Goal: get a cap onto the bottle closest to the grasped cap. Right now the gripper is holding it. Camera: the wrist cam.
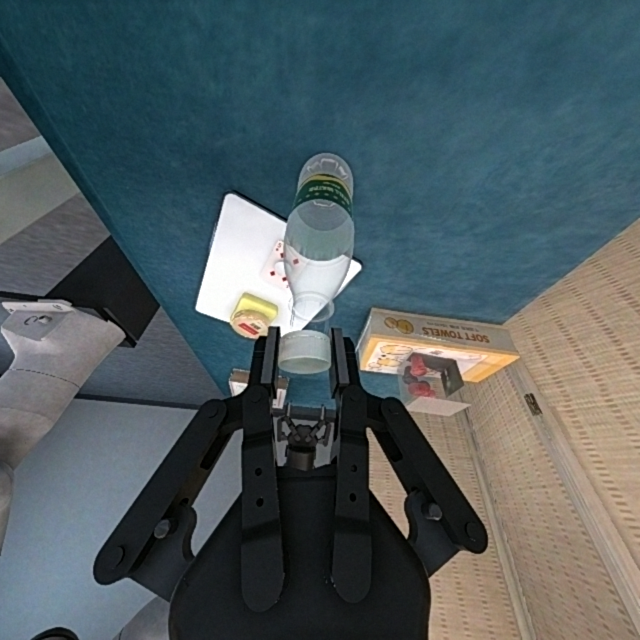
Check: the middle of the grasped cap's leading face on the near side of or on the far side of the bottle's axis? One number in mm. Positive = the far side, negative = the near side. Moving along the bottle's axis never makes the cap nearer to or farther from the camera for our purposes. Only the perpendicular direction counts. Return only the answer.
2

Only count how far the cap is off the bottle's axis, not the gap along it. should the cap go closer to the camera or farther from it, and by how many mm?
closer to the camera, 2 mm

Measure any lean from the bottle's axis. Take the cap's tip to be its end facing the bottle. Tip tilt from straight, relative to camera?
8° toward the camera.

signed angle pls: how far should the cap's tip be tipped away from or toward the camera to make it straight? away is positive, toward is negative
+8°

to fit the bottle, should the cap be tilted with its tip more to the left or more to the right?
right

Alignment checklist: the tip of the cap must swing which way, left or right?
right

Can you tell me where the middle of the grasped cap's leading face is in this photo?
(305, 340)

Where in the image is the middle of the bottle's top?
(308, 329)

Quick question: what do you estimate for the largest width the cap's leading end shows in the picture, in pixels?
50

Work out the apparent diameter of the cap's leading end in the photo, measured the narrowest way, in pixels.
20

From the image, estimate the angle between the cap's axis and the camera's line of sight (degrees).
66

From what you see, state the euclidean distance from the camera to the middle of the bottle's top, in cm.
14.5 cm

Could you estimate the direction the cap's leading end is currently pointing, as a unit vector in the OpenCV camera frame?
[-0.02, -0.87, 0.48]

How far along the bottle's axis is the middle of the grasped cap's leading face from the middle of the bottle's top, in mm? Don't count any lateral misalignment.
7 mm

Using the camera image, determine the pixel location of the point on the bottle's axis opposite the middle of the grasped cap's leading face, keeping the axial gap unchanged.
(307, 339)

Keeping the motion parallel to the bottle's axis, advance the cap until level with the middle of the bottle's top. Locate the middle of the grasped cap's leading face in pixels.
(306, 330)
